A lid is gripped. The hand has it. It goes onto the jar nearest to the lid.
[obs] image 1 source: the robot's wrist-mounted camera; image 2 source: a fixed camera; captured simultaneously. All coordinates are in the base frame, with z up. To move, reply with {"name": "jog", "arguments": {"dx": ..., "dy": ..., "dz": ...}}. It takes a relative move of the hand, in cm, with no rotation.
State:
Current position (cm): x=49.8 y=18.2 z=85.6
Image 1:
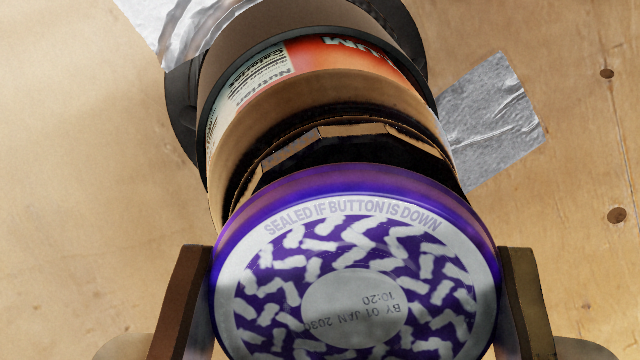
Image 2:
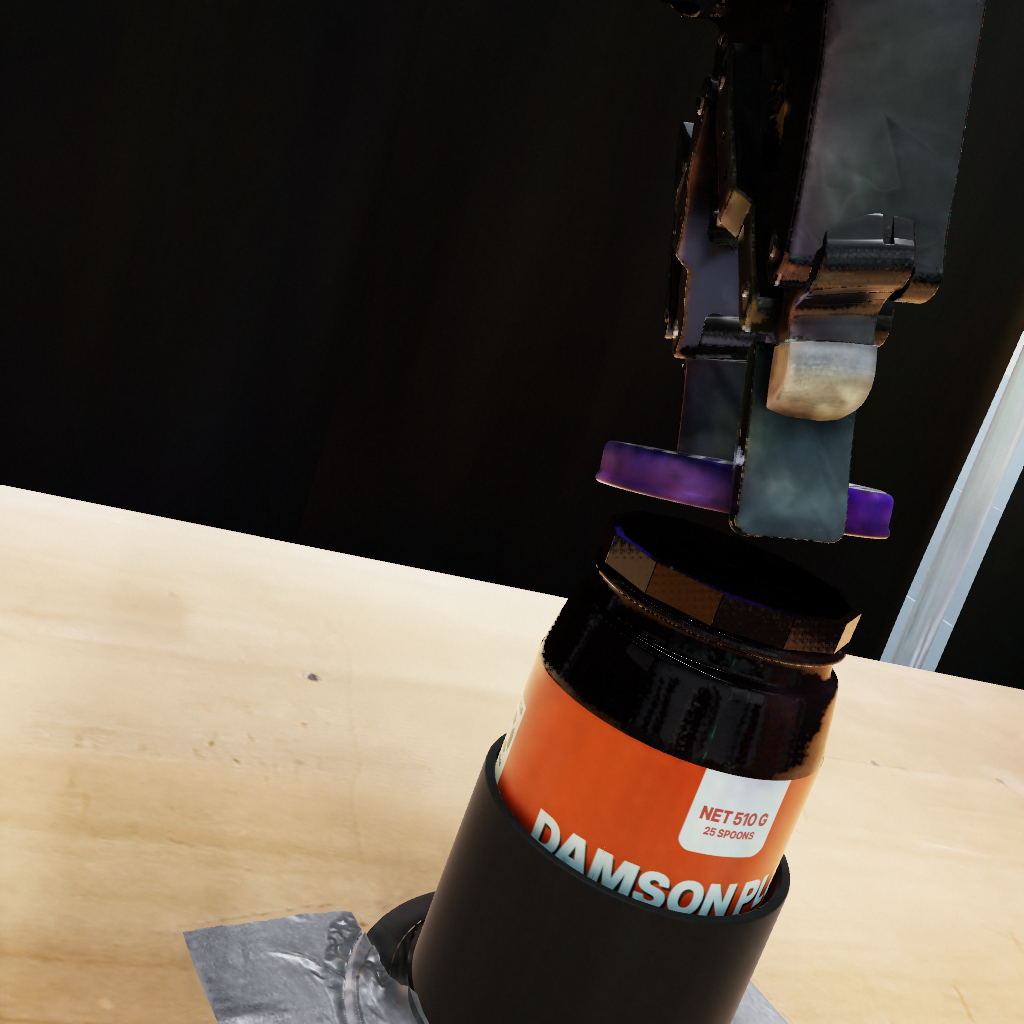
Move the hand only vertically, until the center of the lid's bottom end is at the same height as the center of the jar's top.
{"name": "jog", "arguments": {"dx": 0.0, "dy": 0.0, "dz": -1.2}}
